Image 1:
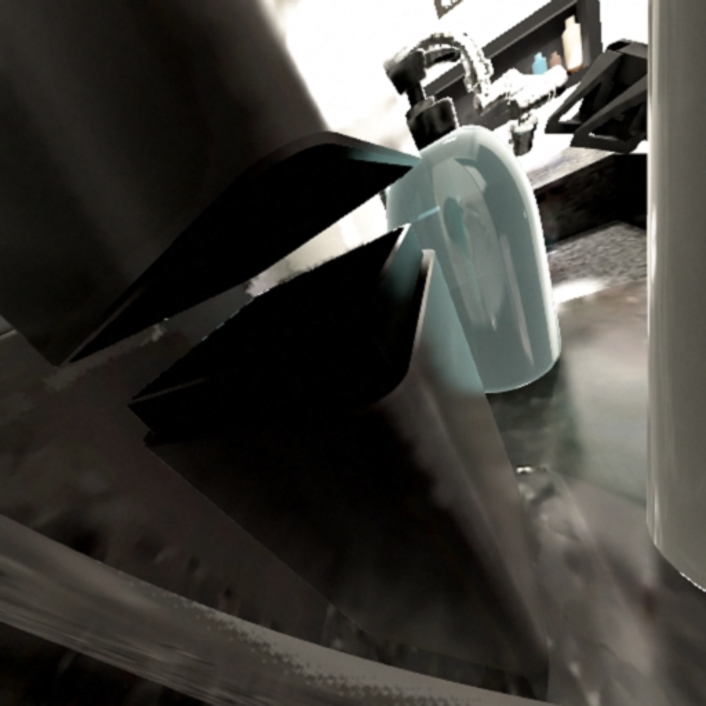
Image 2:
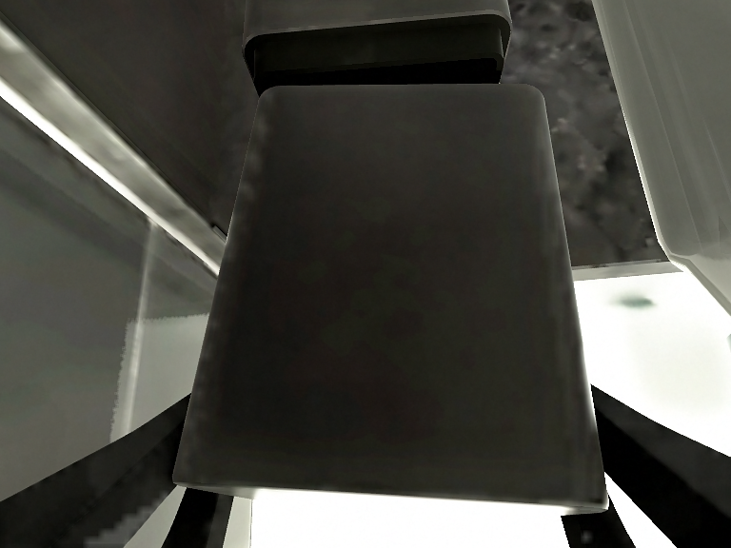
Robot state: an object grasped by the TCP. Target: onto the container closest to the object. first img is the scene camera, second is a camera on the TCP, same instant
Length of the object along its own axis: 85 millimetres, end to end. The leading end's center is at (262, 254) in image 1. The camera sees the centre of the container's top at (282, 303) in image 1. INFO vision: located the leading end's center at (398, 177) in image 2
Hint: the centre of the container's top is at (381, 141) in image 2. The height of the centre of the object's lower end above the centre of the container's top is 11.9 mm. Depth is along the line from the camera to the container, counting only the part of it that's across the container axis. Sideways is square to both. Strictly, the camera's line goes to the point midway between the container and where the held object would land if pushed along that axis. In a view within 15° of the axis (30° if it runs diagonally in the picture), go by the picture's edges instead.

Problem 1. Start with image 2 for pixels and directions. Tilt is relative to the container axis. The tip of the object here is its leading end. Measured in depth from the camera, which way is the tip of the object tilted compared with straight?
Away from the camera
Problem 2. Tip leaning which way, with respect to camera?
Away from the camera.
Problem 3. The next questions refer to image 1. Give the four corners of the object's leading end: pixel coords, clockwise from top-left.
(44, 377), (298, 128), (426, 161), (255, 277)
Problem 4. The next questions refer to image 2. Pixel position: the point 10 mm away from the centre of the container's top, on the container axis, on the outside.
(383, 169)
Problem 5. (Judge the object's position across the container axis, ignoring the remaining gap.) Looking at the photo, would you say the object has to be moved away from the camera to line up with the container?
No
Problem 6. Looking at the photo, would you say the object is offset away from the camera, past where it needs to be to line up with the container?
Yes
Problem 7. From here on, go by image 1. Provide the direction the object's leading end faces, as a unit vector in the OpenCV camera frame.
[0.49, 0.82, 0.30]
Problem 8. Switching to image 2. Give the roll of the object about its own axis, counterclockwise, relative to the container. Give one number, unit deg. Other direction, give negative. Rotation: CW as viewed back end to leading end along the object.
0
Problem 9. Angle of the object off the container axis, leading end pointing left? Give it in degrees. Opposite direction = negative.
-5
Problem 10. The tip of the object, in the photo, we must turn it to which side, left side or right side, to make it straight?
left
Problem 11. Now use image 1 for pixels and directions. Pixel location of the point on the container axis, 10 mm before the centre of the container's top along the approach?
(258, 266)
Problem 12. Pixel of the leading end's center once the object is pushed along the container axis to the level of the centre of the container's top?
(291, 300)
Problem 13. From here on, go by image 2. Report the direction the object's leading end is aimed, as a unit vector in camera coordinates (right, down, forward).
[0.06, -0.88, 0.46]
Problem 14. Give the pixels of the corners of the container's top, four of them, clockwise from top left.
(250, 70), (507, 50), (471, 189), (300, 200)
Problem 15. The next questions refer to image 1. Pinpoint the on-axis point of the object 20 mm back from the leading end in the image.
(203, 162)
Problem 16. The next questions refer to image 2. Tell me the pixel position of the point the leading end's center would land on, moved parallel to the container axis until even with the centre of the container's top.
(395, 143)
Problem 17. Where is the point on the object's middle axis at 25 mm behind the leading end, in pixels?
(395, 252)
